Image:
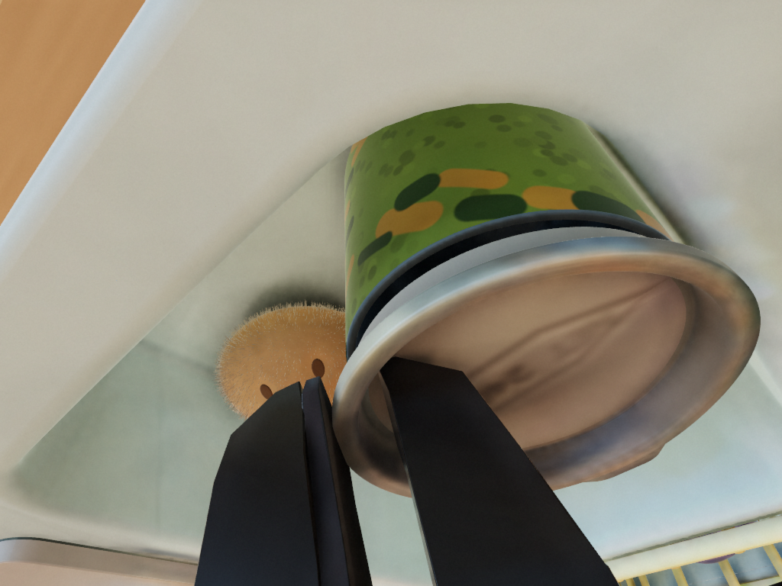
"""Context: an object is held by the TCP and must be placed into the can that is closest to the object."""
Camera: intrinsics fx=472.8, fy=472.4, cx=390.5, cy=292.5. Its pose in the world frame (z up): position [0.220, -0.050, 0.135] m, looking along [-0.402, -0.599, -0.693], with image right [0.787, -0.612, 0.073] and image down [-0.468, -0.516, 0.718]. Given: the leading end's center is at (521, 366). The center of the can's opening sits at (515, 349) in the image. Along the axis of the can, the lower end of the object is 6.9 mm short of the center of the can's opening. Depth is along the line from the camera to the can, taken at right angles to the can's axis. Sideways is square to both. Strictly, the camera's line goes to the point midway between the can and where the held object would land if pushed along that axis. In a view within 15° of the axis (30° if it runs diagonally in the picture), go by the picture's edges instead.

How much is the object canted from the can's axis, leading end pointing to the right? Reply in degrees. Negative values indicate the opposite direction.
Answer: -4
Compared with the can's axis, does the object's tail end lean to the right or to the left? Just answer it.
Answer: right
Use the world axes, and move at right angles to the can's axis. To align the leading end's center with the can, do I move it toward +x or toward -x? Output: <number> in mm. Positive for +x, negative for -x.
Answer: -1
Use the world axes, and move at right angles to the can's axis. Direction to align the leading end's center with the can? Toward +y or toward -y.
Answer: -y
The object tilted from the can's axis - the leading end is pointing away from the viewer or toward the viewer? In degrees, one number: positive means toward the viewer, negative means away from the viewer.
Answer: -1
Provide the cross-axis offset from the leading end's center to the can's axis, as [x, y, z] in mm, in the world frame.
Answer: [-1.4, -4.5, 0.0]
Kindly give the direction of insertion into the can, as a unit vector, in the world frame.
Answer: [0.00, 0.00, -1.00]
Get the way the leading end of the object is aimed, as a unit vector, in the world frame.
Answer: [-0.07, 0.01, -1.00]
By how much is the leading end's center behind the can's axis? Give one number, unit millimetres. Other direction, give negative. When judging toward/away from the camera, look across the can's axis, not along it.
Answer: -5
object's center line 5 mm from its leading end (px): (531, 391)
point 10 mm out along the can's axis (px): (530, 395)
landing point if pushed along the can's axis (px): (511, 335)
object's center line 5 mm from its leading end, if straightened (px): (529, 392)
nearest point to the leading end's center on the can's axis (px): (525, 380)
